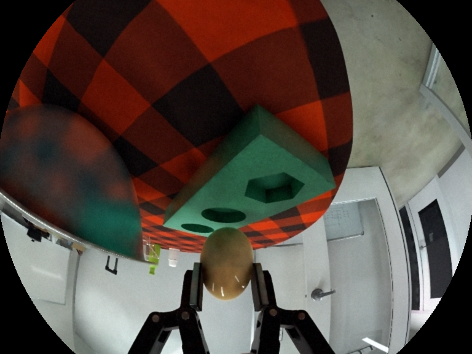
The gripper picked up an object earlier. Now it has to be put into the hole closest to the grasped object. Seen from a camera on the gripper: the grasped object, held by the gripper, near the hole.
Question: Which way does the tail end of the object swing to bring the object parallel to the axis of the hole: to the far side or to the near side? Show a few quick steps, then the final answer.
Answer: If it were straight, the object would be seen about 74° from end-on
It's seen about 86° from end-on
Its tail end leans 86 - 74 = 12° to the far side, so its leading end points to the near side
Final answer: near side
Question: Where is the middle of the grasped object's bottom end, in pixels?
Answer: [229, 227]
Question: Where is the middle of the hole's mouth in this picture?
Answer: [223, 216]
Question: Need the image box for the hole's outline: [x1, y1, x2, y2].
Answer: [201, 207, 246, 223]
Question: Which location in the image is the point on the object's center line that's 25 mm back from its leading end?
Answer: [227, 255]
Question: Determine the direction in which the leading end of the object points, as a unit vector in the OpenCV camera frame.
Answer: [0.06, -0.93, 0.36]
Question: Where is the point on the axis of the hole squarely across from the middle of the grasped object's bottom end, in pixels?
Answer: [222, 226]
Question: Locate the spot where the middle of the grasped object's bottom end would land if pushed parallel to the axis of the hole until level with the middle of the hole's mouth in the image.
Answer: [229, 216]
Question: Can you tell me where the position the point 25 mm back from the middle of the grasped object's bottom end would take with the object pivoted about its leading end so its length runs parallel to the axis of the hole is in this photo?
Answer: [227, 255]
